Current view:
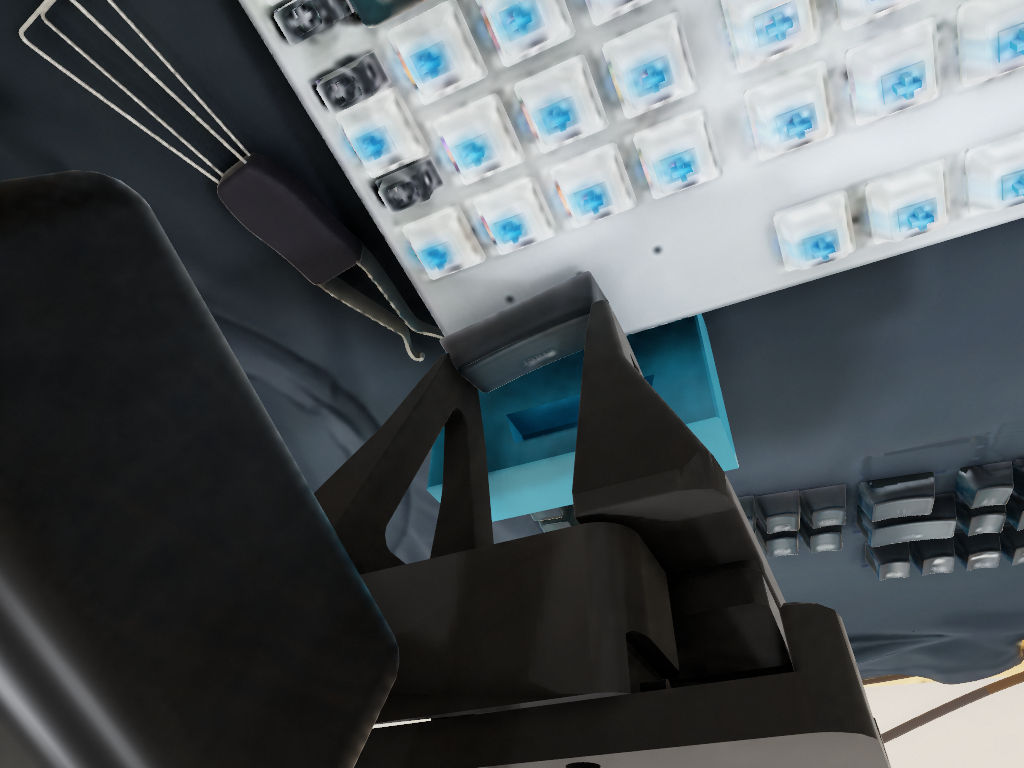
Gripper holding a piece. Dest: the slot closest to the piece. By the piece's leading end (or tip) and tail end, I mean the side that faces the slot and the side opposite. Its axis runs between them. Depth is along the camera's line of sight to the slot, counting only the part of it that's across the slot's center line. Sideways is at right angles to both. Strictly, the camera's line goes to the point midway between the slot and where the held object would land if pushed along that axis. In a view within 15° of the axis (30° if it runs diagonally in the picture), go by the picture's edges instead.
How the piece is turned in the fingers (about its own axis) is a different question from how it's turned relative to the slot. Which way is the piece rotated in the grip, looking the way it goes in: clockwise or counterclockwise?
counterclockwise
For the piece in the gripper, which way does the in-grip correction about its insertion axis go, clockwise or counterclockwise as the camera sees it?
clockwise
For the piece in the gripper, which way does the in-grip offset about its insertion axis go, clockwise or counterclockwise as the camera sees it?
counterclockwise
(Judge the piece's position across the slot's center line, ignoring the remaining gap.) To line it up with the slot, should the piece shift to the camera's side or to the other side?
the camera's side
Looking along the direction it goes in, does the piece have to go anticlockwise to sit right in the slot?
No
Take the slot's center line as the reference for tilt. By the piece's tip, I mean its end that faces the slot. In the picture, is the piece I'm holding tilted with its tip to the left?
No
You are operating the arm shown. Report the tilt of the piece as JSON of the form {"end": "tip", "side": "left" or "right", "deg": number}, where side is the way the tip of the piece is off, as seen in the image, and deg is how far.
{"end": "tip", "side": "right", "deg": 5}
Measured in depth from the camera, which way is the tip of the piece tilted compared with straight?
Away from the camera
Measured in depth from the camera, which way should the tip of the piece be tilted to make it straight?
Toward the camera
